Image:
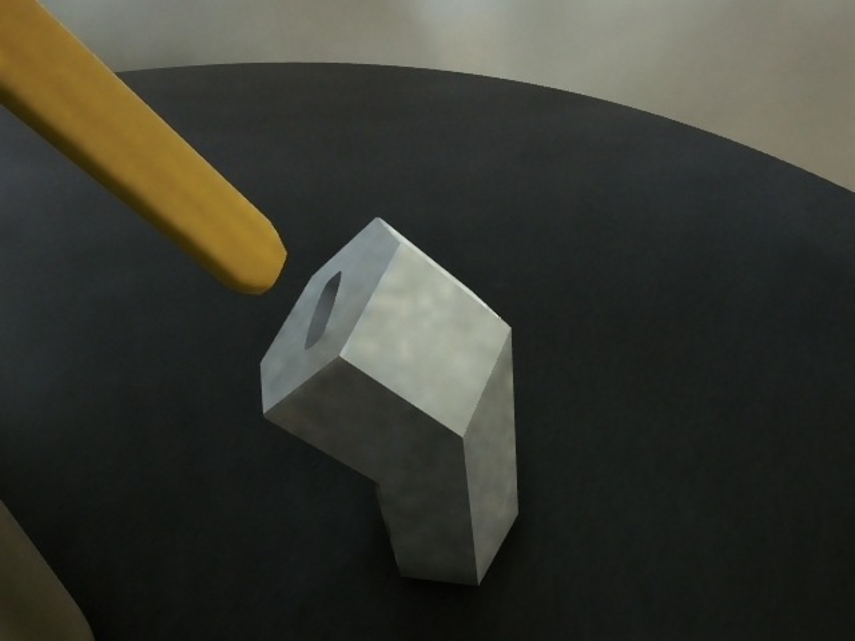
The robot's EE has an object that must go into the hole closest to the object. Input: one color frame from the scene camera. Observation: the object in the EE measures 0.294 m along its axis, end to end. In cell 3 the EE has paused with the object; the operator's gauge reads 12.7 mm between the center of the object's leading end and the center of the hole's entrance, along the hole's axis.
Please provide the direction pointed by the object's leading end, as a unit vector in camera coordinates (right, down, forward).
[0.63, 0.60, 0.50]
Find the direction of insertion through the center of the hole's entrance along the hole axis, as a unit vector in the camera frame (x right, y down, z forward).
[0.73, 0.54, 0.41]
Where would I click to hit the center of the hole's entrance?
(323, 309)
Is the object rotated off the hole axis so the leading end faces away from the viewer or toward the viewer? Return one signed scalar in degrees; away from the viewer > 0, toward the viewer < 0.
6
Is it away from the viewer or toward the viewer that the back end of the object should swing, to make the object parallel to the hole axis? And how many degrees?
Away, 6 degrees
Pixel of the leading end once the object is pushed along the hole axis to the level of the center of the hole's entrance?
(324, 307)
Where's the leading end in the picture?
(273, 272)
